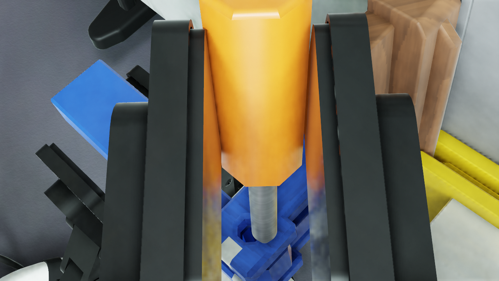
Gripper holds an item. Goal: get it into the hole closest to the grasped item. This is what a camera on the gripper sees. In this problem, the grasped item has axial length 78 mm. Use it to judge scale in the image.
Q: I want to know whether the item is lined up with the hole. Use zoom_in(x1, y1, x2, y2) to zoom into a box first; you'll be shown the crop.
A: zoom_in(210, 141, 350, 281)
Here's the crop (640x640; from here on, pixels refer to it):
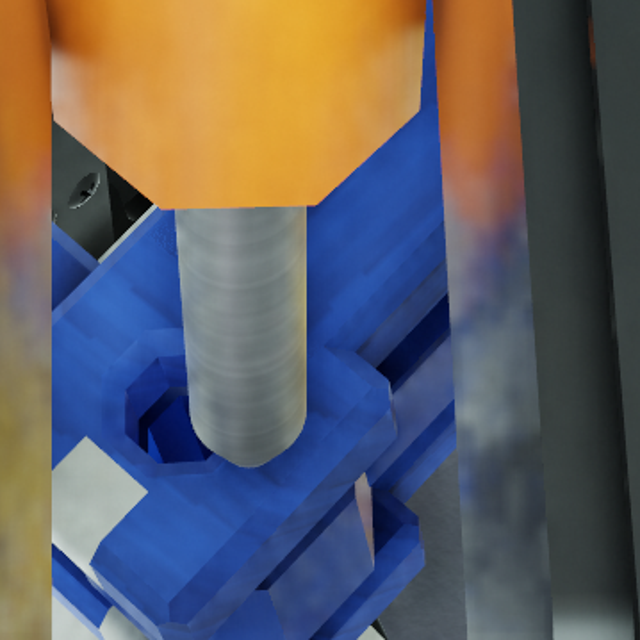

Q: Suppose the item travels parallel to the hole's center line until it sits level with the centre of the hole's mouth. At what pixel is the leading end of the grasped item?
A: [267, 497]

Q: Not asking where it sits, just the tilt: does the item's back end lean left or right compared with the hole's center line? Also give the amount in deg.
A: 7° right

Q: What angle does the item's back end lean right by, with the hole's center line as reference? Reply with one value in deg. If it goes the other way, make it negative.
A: 7

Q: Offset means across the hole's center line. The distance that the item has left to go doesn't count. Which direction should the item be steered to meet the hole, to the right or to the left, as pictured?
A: It should be steered to the left.

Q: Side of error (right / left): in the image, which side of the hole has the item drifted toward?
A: Right

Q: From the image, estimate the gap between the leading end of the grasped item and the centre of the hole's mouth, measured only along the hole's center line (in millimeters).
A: 8.2

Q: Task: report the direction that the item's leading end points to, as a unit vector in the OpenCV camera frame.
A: [0.04, 0.58, 0.81]

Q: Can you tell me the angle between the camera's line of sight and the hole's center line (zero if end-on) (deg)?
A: 23

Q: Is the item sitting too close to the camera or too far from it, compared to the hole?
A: Too close

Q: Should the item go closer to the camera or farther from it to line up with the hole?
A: Farther

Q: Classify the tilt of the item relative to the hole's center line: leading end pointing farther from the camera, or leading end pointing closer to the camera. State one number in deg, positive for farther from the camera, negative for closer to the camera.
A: -3

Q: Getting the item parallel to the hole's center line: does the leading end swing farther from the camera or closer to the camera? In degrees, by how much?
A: 3° farther

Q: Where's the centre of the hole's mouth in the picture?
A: [178, 400]

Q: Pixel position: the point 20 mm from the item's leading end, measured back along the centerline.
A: [242, 251]
